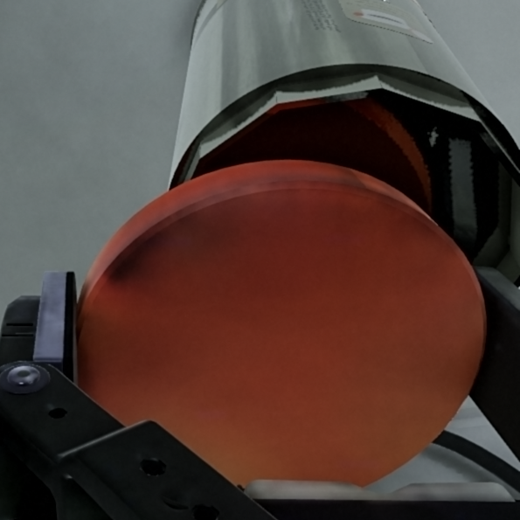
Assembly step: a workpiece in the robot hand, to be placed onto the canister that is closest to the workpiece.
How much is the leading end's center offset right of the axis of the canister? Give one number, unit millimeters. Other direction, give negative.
-17
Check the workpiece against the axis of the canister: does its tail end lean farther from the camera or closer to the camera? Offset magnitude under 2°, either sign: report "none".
none
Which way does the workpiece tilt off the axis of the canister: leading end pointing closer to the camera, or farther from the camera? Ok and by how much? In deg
farther, 1°
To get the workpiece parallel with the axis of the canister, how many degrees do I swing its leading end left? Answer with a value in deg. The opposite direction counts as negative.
-11
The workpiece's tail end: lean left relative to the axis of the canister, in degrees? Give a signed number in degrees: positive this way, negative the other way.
-11
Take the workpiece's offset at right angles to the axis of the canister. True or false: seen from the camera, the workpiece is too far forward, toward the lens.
False
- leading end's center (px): [264, 334]
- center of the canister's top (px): [342, 251]
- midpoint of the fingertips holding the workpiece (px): [248, 292]
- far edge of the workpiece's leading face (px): [285, 470]
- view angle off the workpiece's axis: 39°
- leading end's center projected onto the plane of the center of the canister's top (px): [262, 297]
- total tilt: 11°
